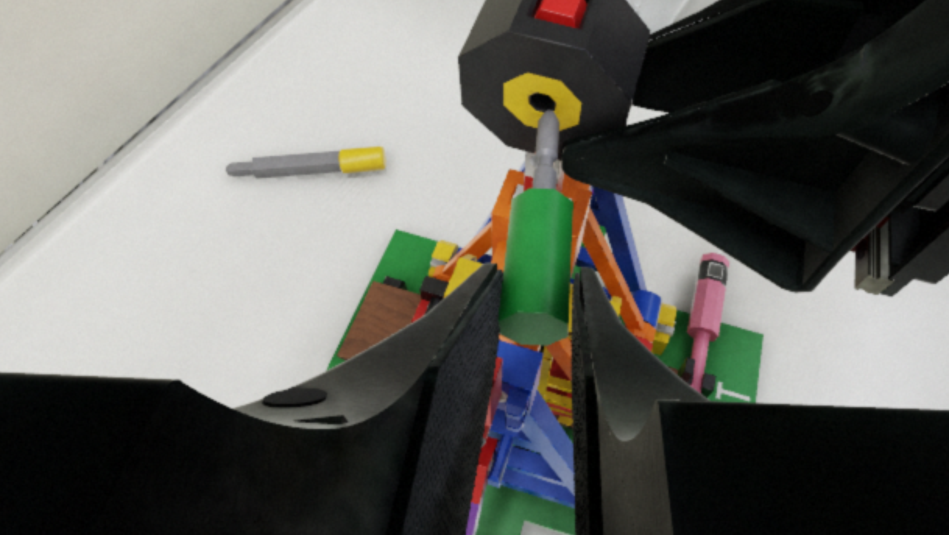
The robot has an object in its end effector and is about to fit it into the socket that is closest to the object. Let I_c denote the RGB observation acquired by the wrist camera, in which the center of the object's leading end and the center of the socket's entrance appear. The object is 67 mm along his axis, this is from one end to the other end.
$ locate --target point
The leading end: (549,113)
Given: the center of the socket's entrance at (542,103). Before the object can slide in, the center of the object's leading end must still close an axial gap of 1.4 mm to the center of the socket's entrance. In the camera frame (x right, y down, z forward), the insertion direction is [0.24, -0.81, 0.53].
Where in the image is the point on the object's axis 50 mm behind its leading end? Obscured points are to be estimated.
(538,263)

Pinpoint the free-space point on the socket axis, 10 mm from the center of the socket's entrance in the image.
(532,130)

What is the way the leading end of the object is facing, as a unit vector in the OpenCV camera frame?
[0.04, -0.78, 0.62]

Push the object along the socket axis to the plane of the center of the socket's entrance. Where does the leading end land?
(550,109)

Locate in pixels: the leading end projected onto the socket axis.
(540,107)

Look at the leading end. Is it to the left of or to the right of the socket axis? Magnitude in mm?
Right, 2.9 mm

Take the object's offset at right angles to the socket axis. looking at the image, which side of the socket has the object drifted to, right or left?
right

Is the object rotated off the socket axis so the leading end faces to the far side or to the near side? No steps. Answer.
Far side

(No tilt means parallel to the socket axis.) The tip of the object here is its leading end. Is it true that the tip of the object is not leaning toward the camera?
Yes

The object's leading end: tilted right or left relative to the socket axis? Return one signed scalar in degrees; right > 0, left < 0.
-10.3
